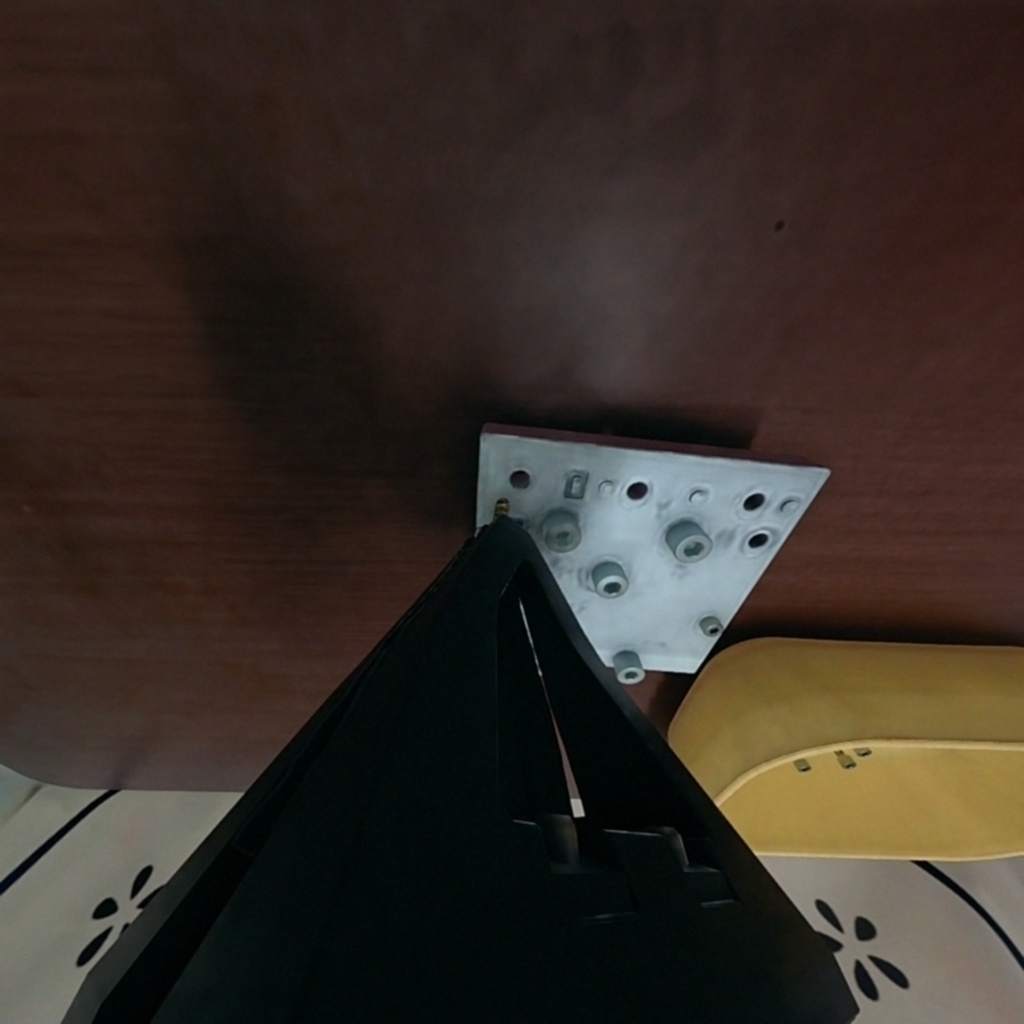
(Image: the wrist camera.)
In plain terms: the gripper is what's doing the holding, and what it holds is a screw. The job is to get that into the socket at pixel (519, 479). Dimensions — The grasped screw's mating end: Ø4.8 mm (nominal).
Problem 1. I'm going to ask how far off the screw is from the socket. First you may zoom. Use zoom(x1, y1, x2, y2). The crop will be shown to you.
zoom(440, 450, 540, 550)
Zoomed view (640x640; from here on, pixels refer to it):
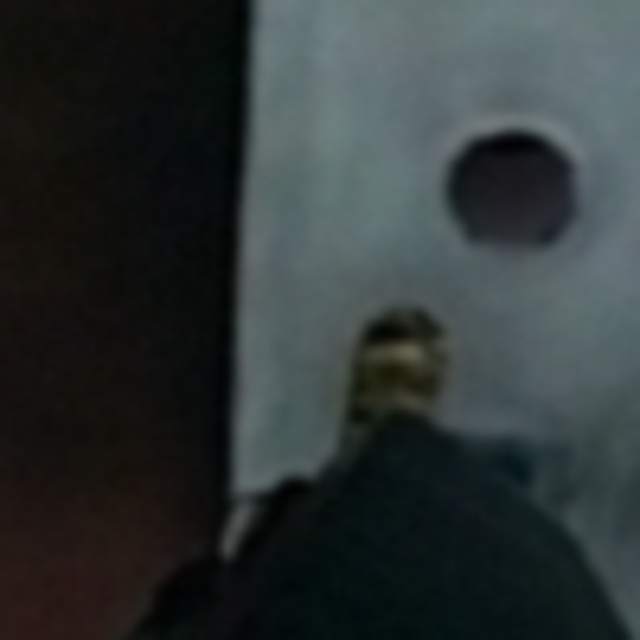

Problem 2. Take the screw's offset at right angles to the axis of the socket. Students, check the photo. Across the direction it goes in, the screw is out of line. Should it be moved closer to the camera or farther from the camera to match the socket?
Closer

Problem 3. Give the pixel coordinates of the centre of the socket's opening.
[511, 191]

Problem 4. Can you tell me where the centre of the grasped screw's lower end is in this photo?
[403, 332]

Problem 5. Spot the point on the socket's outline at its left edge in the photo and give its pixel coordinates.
[446, 189]

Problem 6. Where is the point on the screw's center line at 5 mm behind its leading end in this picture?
[395, 388]

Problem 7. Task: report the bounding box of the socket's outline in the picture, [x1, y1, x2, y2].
[447, 133, 575, 248]

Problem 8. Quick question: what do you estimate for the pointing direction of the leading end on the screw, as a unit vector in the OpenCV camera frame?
[0.06, -0.59, 0.80]

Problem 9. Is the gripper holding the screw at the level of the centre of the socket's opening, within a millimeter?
Yes

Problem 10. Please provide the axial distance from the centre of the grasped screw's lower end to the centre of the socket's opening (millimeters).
1 mm

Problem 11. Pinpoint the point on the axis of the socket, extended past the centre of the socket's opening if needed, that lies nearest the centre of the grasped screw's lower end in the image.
[511, 198]

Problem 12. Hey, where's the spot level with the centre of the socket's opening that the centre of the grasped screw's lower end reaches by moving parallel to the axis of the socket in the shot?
[404, 325]

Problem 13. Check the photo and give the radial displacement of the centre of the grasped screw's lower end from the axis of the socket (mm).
10 mm
